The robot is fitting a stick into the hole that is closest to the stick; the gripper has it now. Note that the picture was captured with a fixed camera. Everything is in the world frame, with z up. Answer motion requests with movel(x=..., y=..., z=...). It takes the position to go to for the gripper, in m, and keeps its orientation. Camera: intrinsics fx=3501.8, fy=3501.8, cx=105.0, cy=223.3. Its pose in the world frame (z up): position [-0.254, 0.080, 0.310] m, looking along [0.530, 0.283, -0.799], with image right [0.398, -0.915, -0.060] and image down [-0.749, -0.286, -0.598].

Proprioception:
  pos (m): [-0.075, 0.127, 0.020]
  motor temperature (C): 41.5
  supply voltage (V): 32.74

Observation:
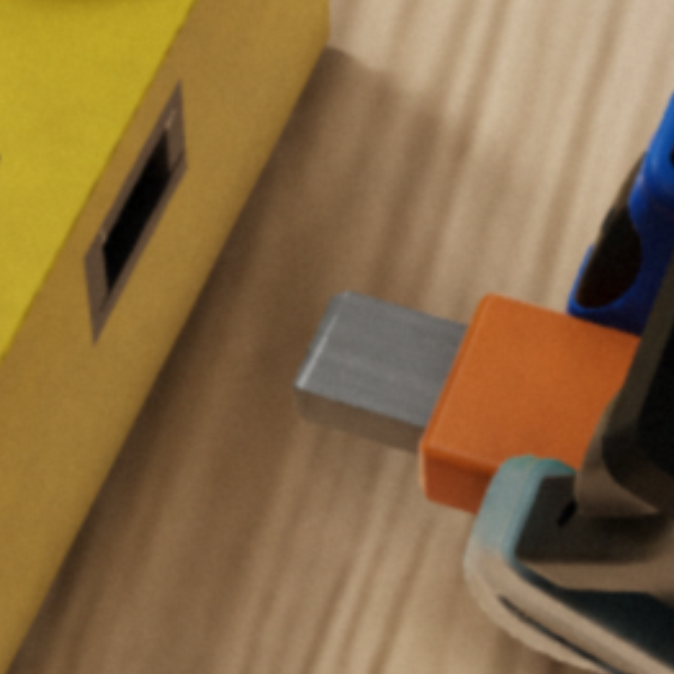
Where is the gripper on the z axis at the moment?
0.020 m
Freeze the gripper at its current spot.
movel(x=-0.075, y=0.127, z=0.020)
